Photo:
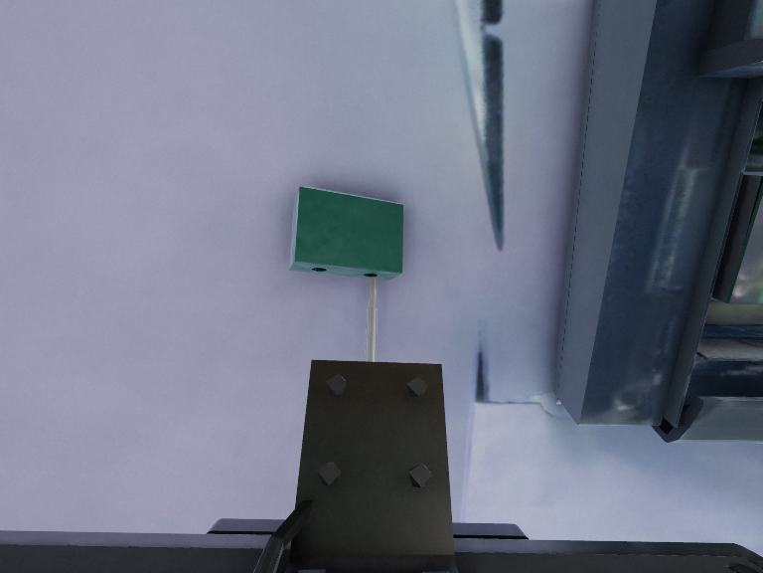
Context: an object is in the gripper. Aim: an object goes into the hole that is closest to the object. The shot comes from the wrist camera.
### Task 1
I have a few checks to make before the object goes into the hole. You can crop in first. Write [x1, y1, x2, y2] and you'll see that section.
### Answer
[310, 240, 410, 340]
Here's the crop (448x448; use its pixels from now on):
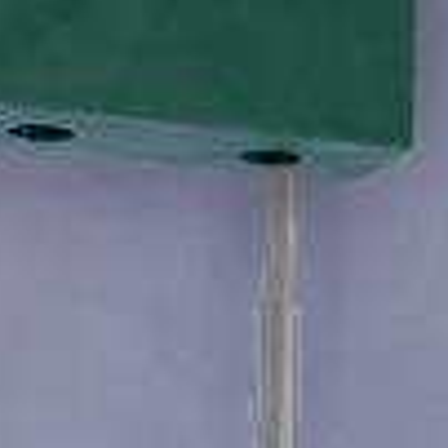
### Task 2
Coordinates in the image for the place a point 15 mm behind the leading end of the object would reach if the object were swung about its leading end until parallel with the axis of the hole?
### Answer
(278, 312)
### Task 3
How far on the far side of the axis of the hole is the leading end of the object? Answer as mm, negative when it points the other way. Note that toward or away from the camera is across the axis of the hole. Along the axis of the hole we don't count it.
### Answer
2.0
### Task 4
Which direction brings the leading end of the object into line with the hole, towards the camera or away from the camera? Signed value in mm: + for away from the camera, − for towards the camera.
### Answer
-2.0
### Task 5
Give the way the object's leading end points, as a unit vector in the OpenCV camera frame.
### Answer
[0.02, -0.91, 0.42]
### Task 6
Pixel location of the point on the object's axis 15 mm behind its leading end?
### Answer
(278, 303)
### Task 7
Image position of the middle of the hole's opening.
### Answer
(270, 157)
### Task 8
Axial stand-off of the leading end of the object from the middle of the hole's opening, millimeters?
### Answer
1.0 mm
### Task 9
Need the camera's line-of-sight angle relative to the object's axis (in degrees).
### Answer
64
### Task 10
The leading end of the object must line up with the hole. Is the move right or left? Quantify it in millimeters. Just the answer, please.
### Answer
1.3 mm left
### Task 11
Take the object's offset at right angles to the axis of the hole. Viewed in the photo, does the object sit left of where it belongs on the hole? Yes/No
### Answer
No
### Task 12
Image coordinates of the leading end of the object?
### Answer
(282, 171)
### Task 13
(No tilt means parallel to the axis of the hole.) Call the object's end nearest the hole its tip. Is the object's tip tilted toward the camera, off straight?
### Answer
No.
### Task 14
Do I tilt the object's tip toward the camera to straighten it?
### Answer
Yes.
